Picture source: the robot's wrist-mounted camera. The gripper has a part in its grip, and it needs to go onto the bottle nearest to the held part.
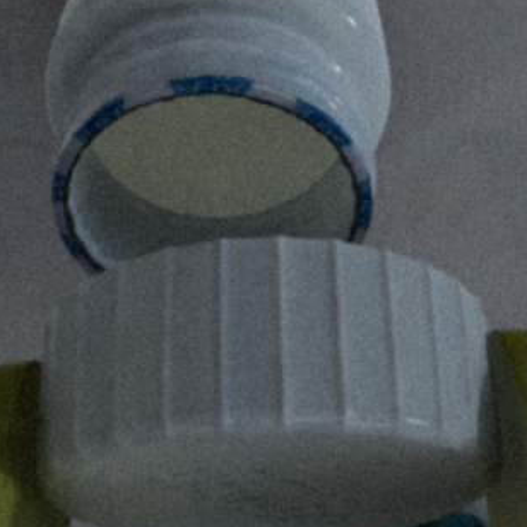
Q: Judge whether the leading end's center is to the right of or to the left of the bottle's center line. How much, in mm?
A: right, 5.7 mm
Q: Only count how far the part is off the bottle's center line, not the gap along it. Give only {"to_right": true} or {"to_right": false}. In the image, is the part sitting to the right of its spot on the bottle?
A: {"to_right": true}
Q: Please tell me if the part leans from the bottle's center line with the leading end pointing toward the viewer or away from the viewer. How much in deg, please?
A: toward, 16°
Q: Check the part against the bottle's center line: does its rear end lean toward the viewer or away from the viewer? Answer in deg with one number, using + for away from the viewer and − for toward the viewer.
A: 16
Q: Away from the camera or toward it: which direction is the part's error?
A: Toward the camera.
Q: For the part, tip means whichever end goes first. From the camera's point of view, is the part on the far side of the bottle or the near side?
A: The near side
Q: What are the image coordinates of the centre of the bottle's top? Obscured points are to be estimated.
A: (210, 214)
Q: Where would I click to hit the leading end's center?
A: (265, 345)
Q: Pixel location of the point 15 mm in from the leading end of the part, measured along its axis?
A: (271, 498)
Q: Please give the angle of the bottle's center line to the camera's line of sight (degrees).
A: 43°
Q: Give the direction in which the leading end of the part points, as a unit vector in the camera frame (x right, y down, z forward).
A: [-0.06, -0.90, 0.42]
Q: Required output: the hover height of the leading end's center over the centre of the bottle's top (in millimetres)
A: 19.1 mm
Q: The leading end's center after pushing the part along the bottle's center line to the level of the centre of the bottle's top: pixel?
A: (263, 209)
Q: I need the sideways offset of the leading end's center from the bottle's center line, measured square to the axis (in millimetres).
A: 5.7 mm
